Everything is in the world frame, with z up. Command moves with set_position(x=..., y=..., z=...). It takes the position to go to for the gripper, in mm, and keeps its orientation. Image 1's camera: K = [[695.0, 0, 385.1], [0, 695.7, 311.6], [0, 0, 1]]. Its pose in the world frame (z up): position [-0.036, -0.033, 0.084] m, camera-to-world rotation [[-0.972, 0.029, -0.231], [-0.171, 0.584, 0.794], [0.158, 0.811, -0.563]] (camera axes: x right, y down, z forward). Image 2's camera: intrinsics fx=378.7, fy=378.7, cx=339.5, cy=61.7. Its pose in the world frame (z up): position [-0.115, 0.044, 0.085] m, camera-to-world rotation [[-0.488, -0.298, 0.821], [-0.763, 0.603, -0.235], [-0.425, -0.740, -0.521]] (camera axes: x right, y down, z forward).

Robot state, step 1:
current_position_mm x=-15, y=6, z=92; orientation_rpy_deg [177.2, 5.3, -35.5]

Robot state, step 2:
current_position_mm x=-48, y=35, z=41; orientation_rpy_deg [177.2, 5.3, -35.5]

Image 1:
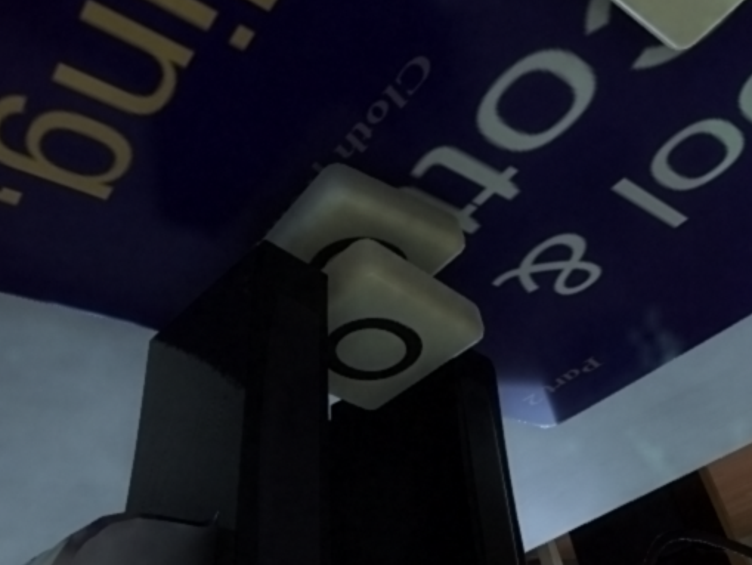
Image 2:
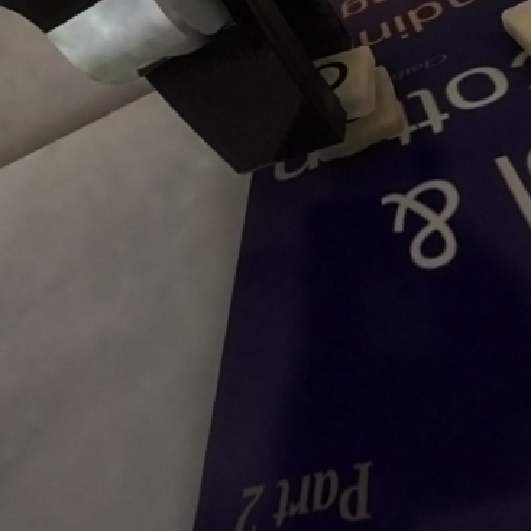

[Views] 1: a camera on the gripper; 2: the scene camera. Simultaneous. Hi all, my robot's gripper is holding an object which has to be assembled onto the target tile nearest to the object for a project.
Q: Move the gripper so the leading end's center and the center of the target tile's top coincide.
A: set_position(x=-47, y=32, z=36)

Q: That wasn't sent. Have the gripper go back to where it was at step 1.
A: set_position(x=-15, y=6, z=92)

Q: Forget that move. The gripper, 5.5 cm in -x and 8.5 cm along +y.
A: set_position(x=-103, y=120, z=41)

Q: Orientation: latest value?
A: [177.2, 5.3, -35.5]
